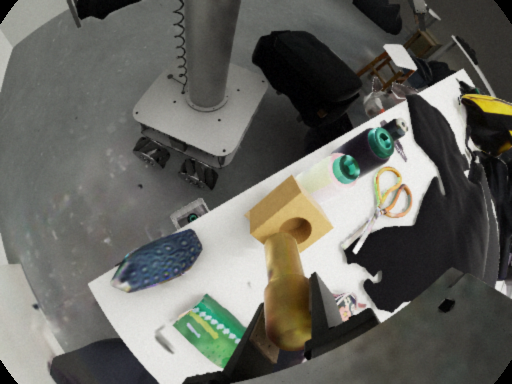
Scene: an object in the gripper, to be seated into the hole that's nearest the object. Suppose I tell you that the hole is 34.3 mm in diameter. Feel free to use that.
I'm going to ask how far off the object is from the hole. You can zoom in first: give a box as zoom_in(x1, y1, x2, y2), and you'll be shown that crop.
zoom_in(150, 174, 360, 384)
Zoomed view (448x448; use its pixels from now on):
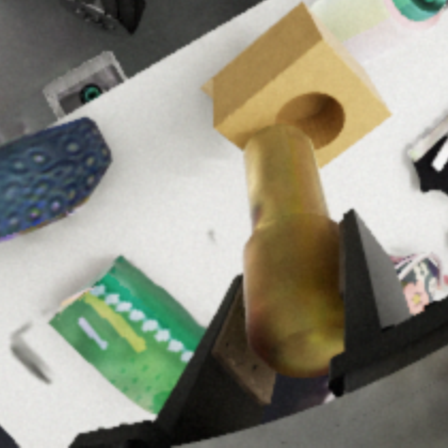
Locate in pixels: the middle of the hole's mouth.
(310,123)
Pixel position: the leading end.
(278,153)
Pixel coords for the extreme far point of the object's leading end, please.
(285,180)
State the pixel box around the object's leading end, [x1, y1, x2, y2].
[244, 123, 311, 181]
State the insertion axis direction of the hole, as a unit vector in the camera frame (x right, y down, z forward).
[-0.04, -0.42, 0.91]
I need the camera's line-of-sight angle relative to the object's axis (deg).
30°
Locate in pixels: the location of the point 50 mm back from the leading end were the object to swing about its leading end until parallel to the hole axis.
(294,233)
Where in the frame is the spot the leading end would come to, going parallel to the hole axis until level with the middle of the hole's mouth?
(276,146)
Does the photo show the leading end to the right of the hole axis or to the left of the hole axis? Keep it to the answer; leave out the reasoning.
left
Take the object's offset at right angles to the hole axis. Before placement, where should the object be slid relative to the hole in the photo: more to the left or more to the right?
It should be slid more to the right.
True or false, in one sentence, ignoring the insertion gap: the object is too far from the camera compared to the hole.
True, it is too far from the camera.
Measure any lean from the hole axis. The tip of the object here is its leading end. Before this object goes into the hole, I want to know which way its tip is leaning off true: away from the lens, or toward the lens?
Away from the lens
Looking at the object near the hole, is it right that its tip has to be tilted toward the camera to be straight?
Yes
